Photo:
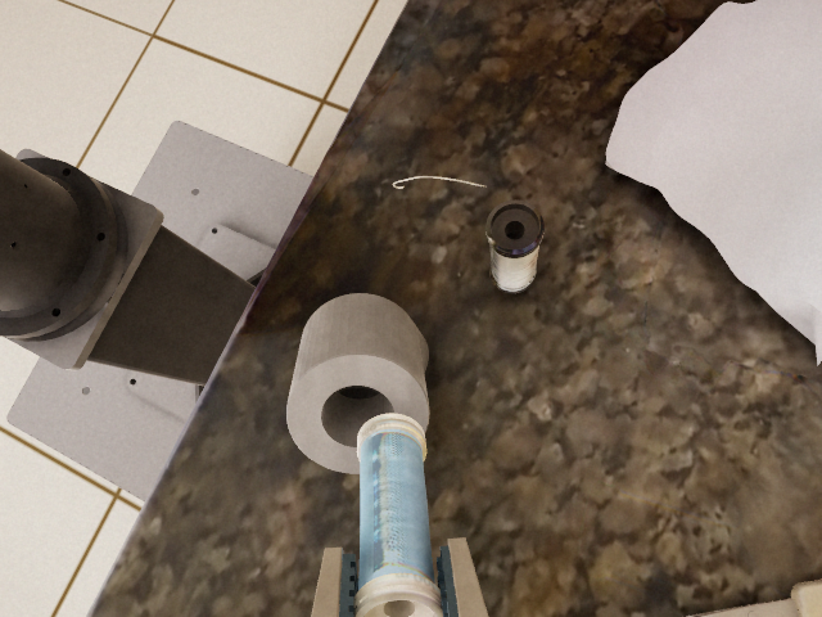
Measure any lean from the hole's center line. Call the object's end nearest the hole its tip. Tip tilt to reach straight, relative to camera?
6° away from the camera.
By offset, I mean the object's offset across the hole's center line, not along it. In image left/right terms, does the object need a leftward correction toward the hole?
Yes
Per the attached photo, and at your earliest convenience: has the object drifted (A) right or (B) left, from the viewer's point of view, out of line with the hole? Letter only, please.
A
